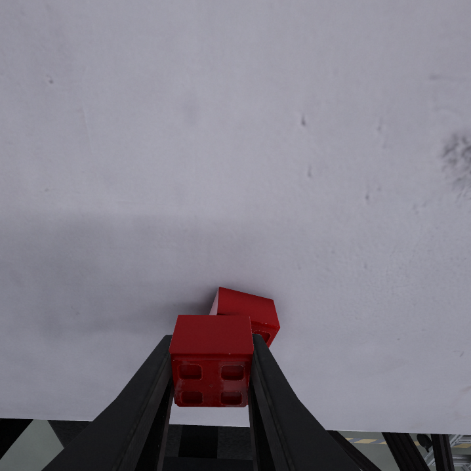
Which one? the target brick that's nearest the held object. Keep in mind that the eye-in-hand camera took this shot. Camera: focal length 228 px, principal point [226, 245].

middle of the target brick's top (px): [239, 345]
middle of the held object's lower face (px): [213, 340]
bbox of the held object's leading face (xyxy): [177, 314, 249, 363]
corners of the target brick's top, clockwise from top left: [219, 318], [278, 331], [257, 368], [204, 357]
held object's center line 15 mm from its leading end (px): [212, 371]
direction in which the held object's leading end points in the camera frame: [0.00, -0.44, 0.90]
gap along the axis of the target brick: 0.0031 m
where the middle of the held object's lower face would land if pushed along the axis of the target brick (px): [214, 334]

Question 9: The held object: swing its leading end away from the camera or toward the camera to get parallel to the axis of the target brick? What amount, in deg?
toward, 1 degree

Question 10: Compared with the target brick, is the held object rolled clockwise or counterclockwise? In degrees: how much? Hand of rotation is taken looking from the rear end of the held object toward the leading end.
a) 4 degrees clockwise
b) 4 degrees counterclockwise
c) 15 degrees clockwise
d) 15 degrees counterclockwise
d

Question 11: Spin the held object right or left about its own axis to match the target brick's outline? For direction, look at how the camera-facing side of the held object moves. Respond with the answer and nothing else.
right

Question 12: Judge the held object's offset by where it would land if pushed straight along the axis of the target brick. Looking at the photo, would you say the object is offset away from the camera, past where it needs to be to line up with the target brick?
No

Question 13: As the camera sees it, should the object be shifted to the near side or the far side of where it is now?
the far side
